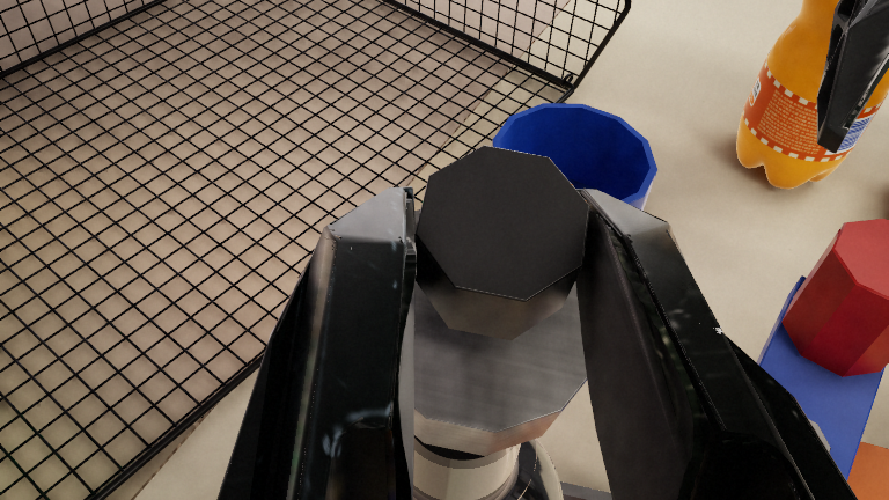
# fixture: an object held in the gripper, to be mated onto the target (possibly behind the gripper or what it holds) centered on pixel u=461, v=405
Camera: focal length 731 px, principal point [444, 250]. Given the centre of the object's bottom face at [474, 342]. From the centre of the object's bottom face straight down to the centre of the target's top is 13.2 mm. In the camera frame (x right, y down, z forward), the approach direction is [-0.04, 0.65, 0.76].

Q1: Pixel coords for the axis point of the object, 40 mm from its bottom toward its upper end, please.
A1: [498, 241]
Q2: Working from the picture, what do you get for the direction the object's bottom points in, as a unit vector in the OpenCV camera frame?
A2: [-0.04, 0.43, 0.90]
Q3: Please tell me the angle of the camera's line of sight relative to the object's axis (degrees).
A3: 19°
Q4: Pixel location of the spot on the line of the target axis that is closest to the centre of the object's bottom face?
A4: [466, 367]
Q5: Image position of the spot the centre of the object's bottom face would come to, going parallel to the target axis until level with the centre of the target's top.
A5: [469, 380]
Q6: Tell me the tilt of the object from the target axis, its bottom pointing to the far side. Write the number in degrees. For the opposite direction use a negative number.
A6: 15
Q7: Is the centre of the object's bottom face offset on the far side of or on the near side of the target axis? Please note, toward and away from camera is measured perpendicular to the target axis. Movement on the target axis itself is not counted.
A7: far side
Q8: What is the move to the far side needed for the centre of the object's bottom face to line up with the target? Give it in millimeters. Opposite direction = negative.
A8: -5.4
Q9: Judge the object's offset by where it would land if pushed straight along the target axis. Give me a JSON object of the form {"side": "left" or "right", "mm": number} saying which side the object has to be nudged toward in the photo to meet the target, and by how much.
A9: {"side": "left", "mm": 0.8}
